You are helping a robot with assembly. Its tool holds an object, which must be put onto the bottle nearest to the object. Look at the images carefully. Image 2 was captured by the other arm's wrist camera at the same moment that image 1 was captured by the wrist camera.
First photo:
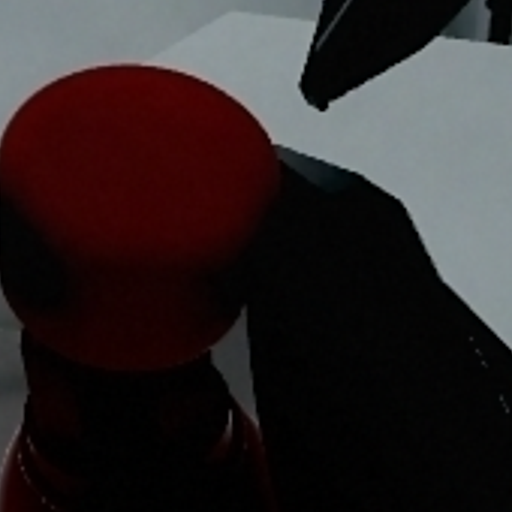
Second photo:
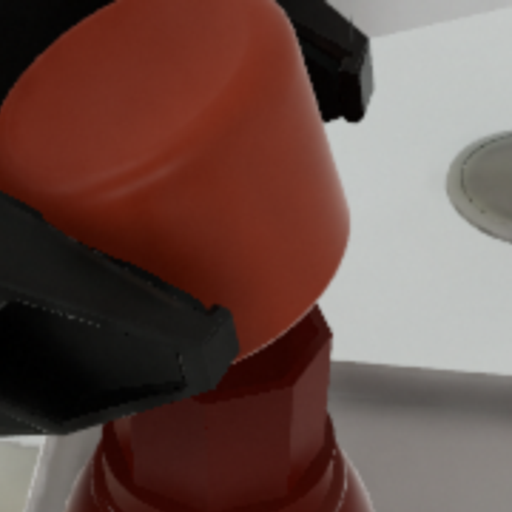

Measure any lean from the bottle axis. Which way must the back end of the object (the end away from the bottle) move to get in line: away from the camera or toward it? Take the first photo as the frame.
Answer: Away from the camera

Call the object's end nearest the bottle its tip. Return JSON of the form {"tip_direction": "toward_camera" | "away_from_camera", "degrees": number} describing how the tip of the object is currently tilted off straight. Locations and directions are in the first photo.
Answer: {"tip_direction": "away_from_camera", "degrees": 18.6}

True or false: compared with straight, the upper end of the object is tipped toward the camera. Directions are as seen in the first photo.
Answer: True

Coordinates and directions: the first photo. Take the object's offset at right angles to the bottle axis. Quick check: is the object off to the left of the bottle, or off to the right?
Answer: It's off to the right.

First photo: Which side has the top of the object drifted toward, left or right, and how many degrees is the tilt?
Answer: Right, 9.7°

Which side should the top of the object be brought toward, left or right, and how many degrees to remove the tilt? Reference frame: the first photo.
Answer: Left, 9.7°

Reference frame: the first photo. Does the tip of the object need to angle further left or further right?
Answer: Further right
